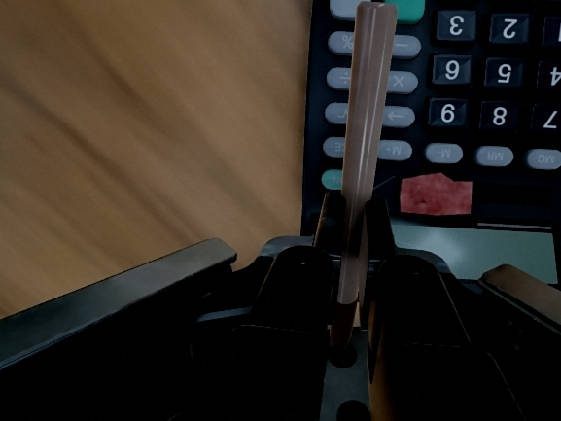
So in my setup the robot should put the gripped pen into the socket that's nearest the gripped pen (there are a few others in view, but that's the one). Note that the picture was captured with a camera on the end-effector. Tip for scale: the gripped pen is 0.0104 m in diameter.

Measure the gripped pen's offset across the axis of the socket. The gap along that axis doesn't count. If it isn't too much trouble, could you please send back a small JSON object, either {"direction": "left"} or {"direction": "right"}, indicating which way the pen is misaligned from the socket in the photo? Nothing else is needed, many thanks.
{"direction": "left"}
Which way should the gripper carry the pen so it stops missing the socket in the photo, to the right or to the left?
It should carry it to the right.
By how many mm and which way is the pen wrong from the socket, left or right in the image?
2 mm left
